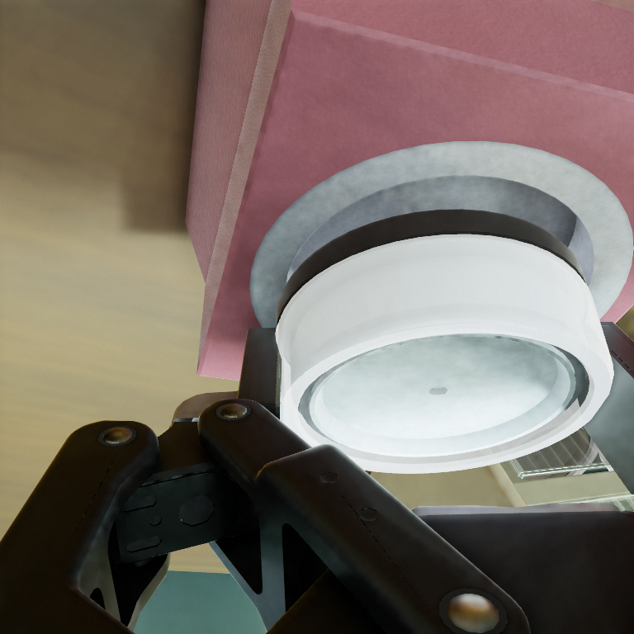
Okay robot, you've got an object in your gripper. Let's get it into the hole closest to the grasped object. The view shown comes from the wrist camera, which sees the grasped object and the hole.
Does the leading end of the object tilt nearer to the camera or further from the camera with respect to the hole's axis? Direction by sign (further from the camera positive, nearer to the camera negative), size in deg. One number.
-4
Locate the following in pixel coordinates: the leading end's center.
(426, 308)
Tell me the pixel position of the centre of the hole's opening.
(437, 291)
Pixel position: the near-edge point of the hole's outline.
(420, 179)
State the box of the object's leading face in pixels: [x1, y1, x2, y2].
[277, 206, 581, 380]
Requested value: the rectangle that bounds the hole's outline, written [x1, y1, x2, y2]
[285, 175, 593, 374]
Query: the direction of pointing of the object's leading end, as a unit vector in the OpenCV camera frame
[-0.03, -0.83, 0.56]
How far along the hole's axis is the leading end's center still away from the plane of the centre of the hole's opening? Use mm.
5 mm
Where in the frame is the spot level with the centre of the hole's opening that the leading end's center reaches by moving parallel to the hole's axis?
(424, 292)
